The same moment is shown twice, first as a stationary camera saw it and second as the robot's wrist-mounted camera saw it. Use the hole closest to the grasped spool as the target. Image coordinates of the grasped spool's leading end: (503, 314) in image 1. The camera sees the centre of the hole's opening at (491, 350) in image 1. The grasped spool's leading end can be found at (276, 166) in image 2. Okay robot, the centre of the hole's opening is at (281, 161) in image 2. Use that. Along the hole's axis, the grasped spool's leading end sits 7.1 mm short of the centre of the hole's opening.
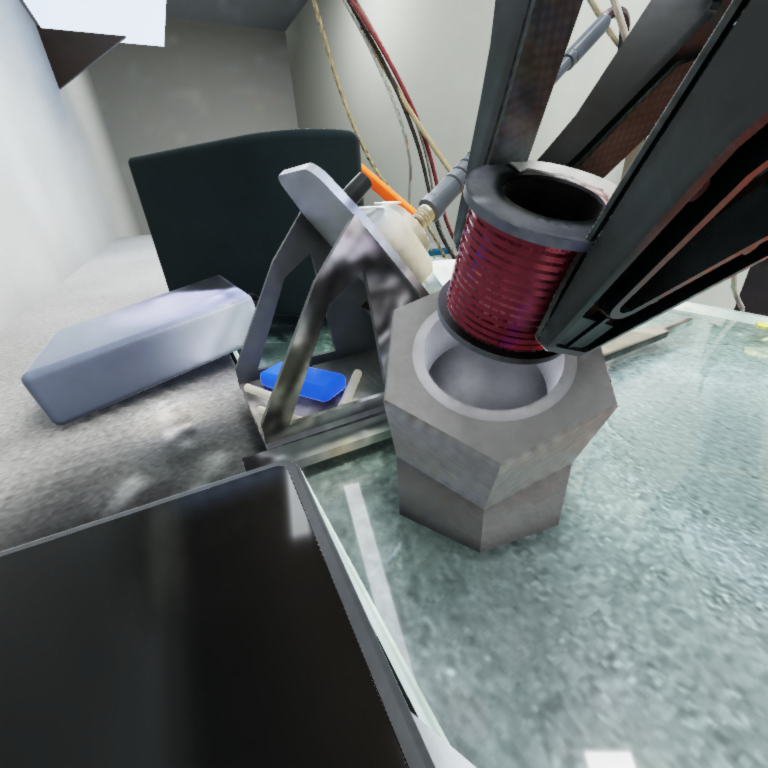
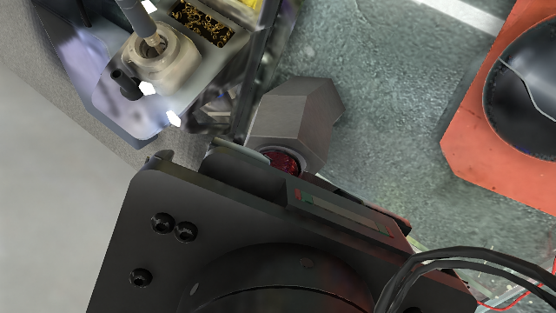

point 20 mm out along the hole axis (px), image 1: (504, 285)
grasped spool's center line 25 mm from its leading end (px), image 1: (551, 201)
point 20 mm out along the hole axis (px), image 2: (273, 189)
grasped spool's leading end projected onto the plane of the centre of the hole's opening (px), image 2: (278, 156)
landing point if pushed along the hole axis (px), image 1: (499, 335)
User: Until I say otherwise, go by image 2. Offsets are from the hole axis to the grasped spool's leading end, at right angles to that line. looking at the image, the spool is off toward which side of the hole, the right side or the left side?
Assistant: the left side
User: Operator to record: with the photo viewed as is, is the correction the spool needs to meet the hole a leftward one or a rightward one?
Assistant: Rightward
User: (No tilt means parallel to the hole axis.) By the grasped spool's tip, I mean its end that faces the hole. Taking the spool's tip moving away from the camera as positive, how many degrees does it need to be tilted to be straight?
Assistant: -13°
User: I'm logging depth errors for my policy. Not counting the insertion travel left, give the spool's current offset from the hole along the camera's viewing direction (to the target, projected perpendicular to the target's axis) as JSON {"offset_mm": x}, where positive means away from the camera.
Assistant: {"offset_mm": -5}
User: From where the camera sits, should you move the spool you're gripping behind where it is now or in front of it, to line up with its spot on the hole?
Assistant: Behind
